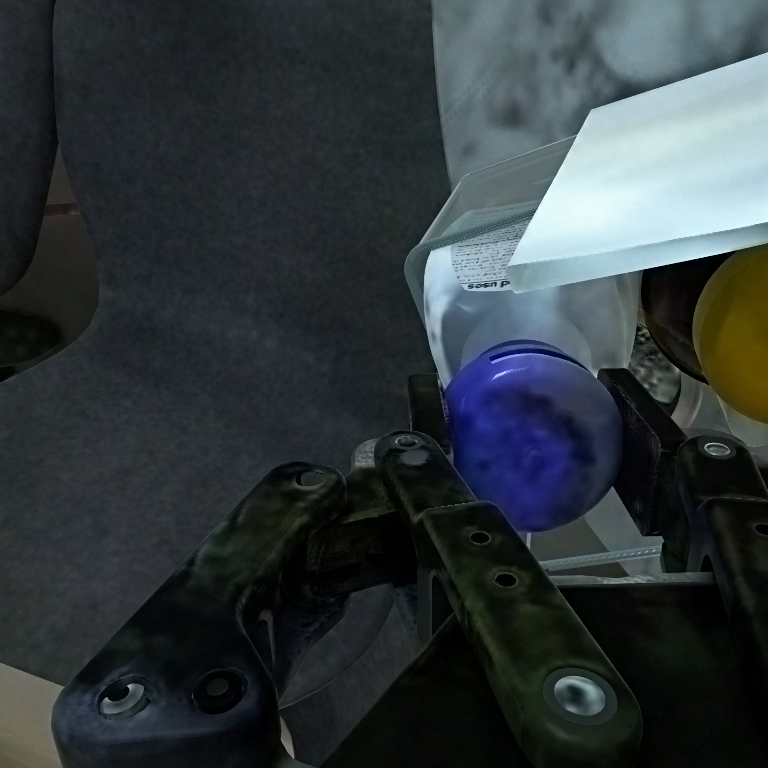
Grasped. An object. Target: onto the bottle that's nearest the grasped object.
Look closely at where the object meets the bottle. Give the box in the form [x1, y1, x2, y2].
[370, 290, 690, 610]
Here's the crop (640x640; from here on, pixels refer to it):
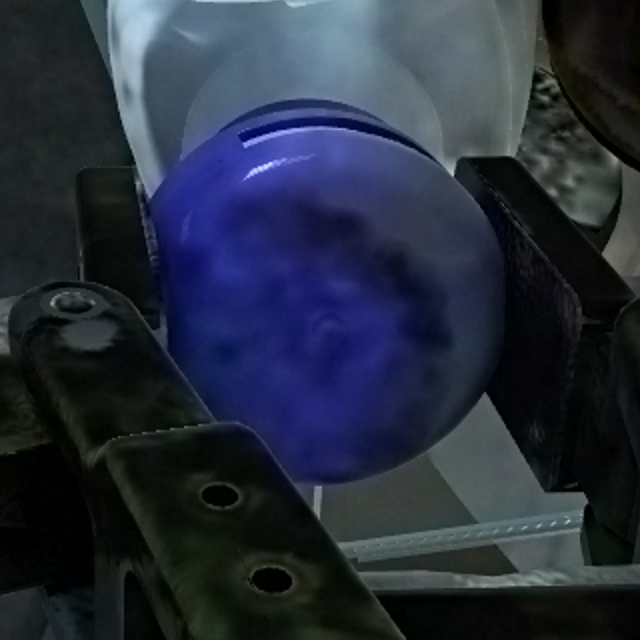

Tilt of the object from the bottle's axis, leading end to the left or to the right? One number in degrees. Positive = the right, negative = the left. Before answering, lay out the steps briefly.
Leading end at (301, 277)
10 mm back along its center line: (318, 310)
If it were straight, that would be at (297, 324)
The difference has a component of 19.7 px to the right
At about 9.43 px/mm, that's 19.7 / 9.43 = 2.1 mm
Its tail end leans asin(2.1 / 10) = 12° that way, so its leading end points to the left
Answer: -12

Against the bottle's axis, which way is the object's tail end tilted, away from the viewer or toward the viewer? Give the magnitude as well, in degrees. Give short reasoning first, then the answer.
Leading end at (301, 277)
10 mm back along its center line: (318, 310)
If it were straight, that would be at (297, 324)
The difference has a component of 14.8 px toward the viewer
At about 7.78 px/mm, that's 14.8 / 7.78 = 1.9 mm
Its tail end leans asin(1.9 / 10) = 11° that way, so its leading end points away from the viewer
Answer: Toward, 11°

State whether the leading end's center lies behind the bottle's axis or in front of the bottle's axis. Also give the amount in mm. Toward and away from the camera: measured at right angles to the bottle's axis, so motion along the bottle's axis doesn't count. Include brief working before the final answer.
Leading end at (301, 277), bottle at (306, 210)
Gap along the axis ≈ 16.6 mm
Pushed straight on, it lands at (307, 208)
Its miss has a component of 2.0 px toward the viewer
Scale that way ≈ 7.04 px/mm
Offset = 2.0 / 7.04 = 0.3 mm
Answer: In front, 0.3 mm
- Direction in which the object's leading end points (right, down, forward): [0.00, -0.29, 0.96]
